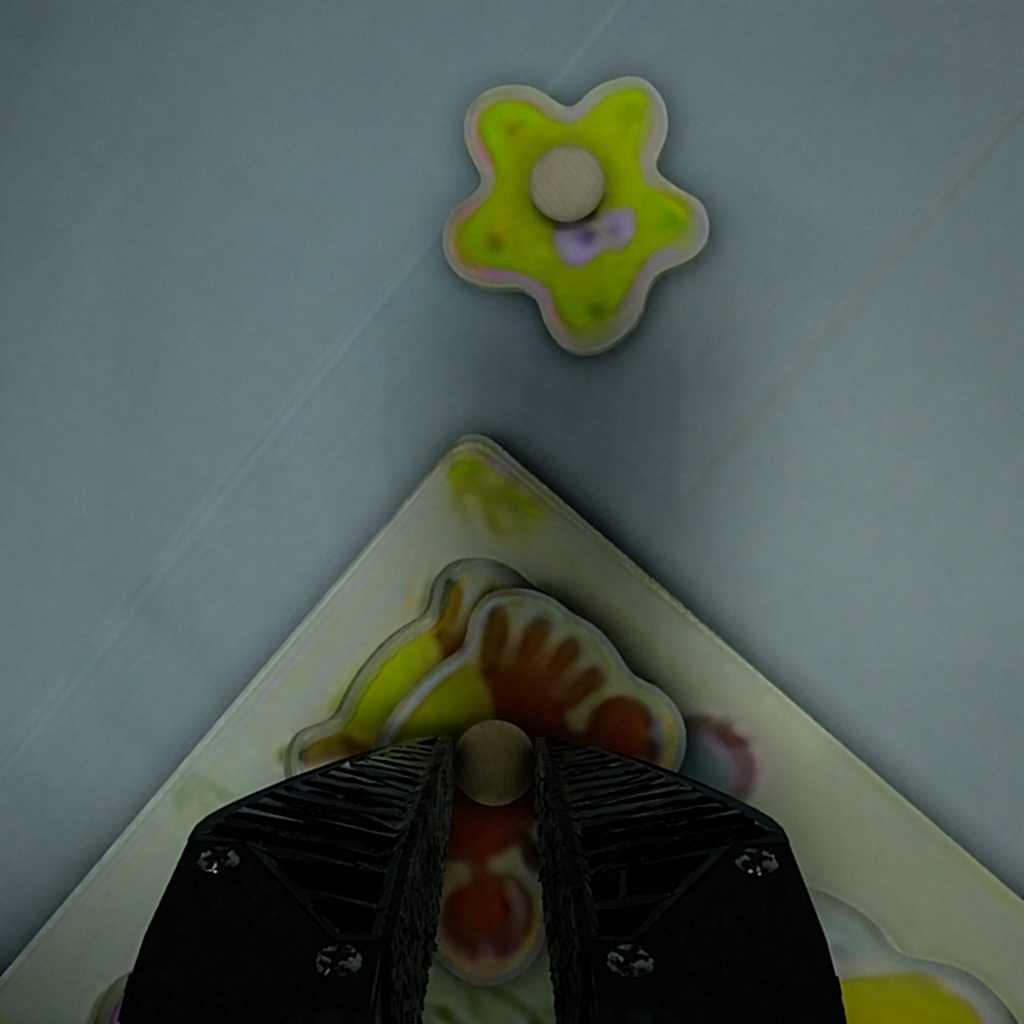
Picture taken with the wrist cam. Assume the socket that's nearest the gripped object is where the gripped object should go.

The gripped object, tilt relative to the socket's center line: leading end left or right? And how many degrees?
Left, 10°
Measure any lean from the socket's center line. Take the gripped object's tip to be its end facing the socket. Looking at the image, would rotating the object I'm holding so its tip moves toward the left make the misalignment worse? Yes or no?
Yes
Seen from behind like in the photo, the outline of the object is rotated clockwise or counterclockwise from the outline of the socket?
counterclockwise
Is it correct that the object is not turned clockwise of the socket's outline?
Yes
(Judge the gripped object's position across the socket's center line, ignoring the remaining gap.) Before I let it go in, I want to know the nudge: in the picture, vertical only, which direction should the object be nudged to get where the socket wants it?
Up
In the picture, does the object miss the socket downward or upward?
It misses downward in the picture.
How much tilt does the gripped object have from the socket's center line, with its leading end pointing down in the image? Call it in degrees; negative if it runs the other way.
13
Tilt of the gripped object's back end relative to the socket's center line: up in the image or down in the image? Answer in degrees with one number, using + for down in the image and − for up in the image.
-13
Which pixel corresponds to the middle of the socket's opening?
[457, 740]
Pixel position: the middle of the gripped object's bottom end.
[501, 780]
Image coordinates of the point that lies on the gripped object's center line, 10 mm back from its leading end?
[501, 777]
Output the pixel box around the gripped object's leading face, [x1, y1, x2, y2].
[311, 592, 681, 983]
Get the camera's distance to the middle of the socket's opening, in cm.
21.5 cm
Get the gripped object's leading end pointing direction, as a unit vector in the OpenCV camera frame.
[-0.01, 0.26, 0.96]
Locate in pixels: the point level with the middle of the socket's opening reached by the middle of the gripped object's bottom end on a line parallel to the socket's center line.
[512, 768]
